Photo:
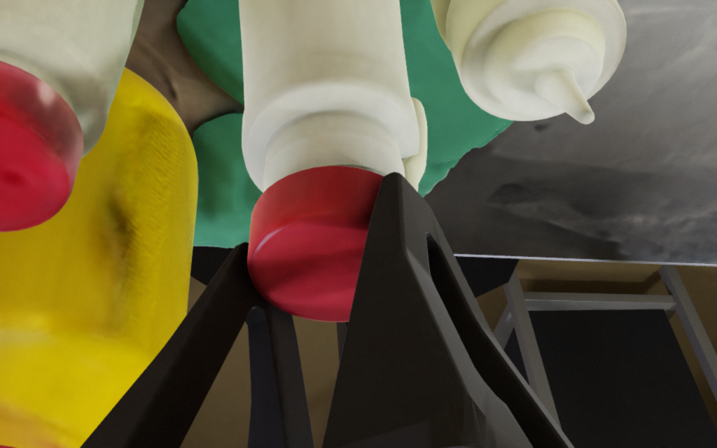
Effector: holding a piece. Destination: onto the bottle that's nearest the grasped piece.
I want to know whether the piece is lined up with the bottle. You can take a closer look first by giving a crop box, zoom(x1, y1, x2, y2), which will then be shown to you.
zoom(230, 100, 470, 340)
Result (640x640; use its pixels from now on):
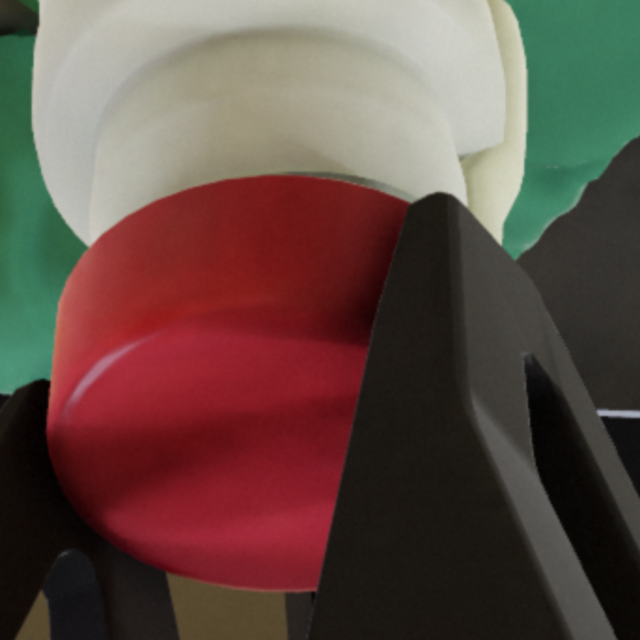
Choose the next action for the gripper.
Swing the piece's rear end 4° right, pivoting on its leading end. Shift the piece 1.1 mm right and 1.4 mm farther from the camera. Then slide it straight on.
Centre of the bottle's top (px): [294, 308]
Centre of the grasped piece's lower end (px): [283, 338]
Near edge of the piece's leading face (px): [269, 172]
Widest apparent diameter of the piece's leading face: 452 px
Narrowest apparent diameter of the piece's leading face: 304 px
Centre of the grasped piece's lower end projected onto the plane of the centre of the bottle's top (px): [280, 298]
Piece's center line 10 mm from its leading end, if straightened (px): [291, 430]
